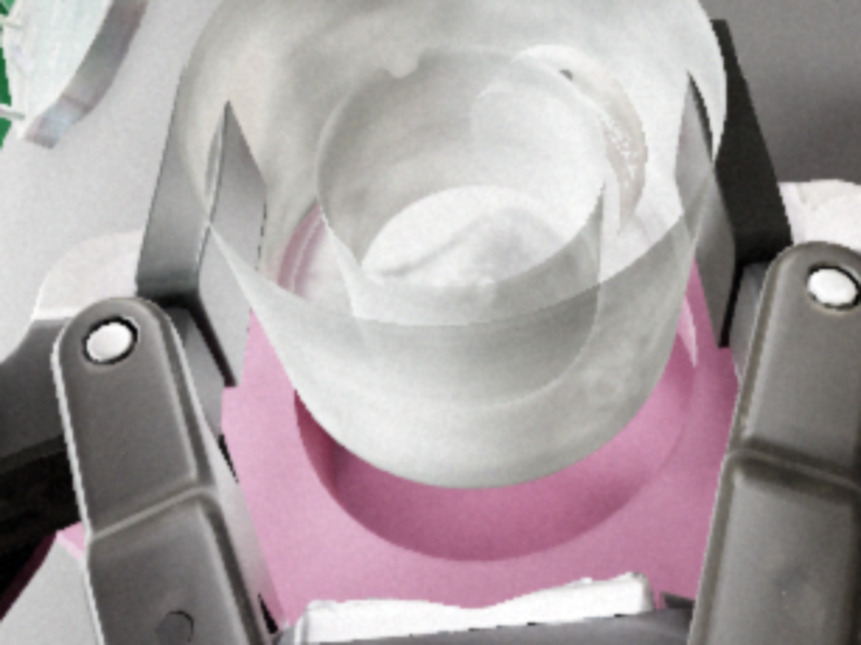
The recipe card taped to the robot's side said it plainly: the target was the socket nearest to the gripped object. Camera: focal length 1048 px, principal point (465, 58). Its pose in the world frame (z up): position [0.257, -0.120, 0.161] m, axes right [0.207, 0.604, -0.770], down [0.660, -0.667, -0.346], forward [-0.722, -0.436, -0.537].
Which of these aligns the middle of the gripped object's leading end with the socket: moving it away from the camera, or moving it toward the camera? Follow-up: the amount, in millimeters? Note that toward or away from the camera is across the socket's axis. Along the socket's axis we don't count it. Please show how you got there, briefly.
Leading end at (476, 288), socket at (489, 349)
Gap along the axis ≈ 6.7 mm
Pushed straight in, it lands at (485, 312)
Its miss has a component of 35.6 px away from the camera
Scale that way ≈ 5.92 px/mm
Offset = 35.6 / 5.92 = 6.0 mm
Final answer: Toward, 6.0 mm
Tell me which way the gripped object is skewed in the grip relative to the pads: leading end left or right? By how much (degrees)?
0°
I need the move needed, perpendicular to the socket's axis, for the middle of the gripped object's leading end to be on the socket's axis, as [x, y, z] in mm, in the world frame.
[6.1, -0.6, 0.5]
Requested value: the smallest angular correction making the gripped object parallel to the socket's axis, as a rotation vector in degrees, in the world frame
[7, -5, 4]
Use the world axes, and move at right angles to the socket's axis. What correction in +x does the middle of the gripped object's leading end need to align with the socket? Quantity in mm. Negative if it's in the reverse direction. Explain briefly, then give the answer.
Move right ≈ -1.4 mm, along [-0.09, 0.77, -0.64]
Move away from the camera ≈ -6.0 mm, along [-1.00, -0.07, 0.06]
x: -1.4 × -0.09 + -6.0 × -1.0 = 6.1 mm
Final answer: 6.1
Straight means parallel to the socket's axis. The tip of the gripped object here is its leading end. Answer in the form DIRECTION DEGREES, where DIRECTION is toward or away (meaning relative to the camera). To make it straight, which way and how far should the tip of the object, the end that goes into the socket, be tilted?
toward 7
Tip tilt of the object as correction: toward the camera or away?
As correction, the tip should be tilted 7° toward the camera.
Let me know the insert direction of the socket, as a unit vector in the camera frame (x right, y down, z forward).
[0.21, 0.69, 0.69]
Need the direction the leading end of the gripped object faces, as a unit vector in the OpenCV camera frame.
[0.07, 0.64, 0.76]
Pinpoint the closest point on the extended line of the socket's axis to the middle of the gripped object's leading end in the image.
(480, 325)
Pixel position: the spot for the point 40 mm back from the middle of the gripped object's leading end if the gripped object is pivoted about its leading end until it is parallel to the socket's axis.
(409, 105)
